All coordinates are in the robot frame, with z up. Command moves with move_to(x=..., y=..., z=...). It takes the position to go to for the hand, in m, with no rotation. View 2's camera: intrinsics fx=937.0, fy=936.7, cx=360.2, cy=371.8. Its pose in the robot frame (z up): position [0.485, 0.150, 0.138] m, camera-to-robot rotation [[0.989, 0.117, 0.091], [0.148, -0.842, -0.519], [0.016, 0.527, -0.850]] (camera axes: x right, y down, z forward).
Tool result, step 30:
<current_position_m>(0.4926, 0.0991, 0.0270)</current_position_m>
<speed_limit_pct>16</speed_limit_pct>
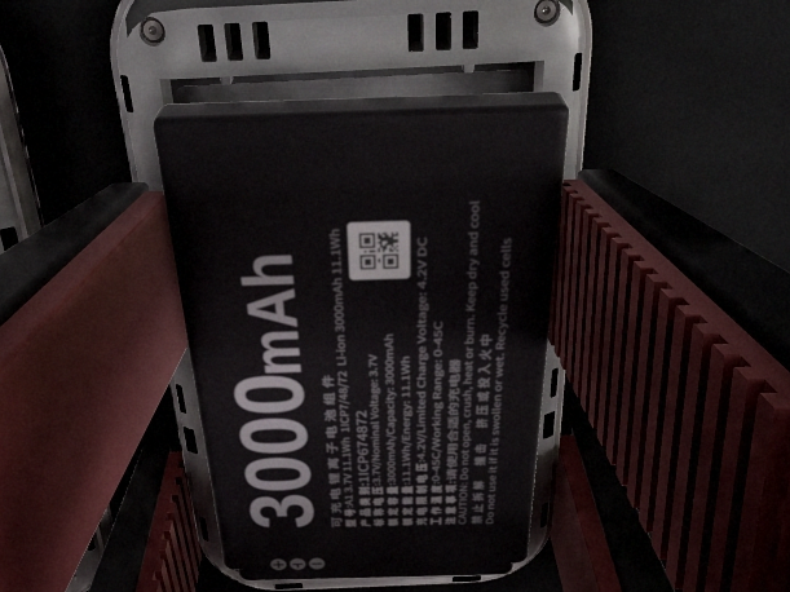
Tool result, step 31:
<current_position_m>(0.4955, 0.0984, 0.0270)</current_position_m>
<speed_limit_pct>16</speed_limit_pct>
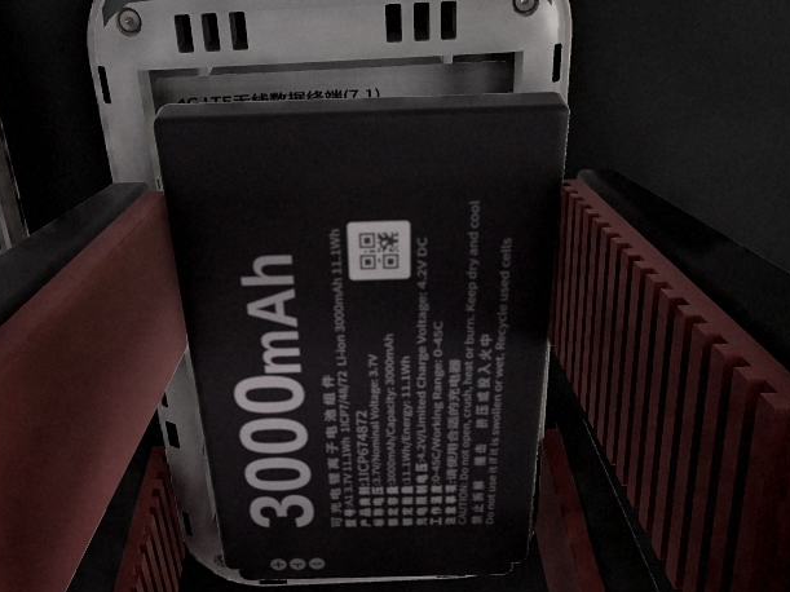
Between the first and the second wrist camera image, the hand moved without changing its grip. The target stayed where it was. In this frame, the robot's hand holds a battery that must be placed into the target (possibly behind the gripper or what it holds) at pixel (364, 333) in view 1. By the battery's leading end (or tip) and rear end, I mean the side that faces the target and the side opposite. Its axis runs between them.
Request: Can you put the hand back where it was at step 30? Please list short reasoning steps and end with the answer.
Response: Now at (0.4955, 0.0984, 0.0270)
Move by (-0.0029, 0.0007, 0.0000)
x: 0.4955 - 0.0029 = 0.4926
y: 0.0984 + 0.0007 = 0.0991
z: 0.0270 + 0.0000 = 0.0270
Answer: move_to(x=0.4926, y=0.0991, z=0.0270)
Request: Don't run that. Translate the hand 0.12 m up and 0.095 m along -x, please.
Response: move_to(x=0.4005, y=0.0984, z=0.1470)
